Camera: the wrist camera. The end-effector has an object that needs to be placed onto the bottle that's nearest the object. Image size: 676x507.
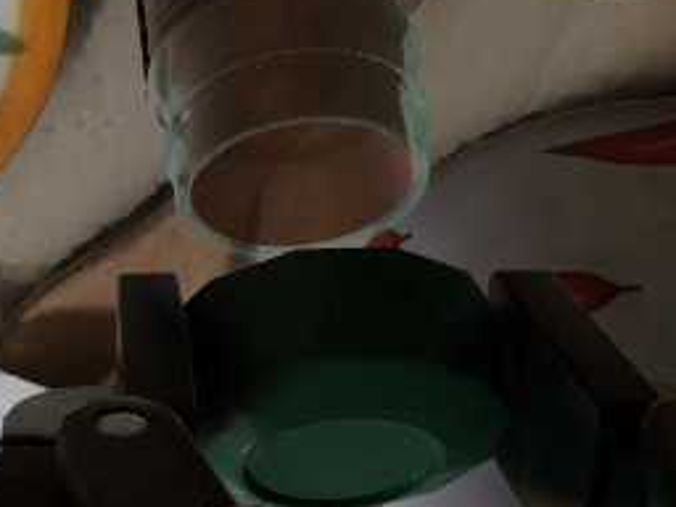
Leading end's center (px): [324, 340]
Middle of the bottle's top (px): [301, 192]
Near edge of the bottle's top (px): [290, 115]
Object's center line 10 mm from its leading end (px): [333, 411]
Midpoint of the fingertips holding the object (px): [324, 342]
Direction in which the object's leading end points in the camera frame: [-0.01, -0.83, 0.55]
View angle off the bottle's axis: 56 deg
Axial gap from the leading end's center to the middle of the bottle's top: 26.4 mm
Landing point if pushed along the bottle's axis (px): [299, 167]
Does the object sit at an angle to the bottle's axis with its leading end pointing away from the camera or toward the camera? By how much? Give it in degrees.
Away, 3 deg
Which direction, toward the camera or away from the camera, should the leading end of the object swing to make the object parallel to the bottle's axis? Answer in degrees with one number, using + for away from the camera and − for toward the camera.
-3
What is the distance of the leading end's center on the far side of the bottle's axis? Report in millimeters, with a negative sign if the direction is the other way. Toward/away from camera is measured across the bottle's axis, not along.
-6.0
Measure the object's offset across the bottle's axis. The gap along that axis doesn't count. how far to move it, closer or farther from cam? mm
farther, 6.0 mm
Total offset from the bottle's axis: 6.0 mm
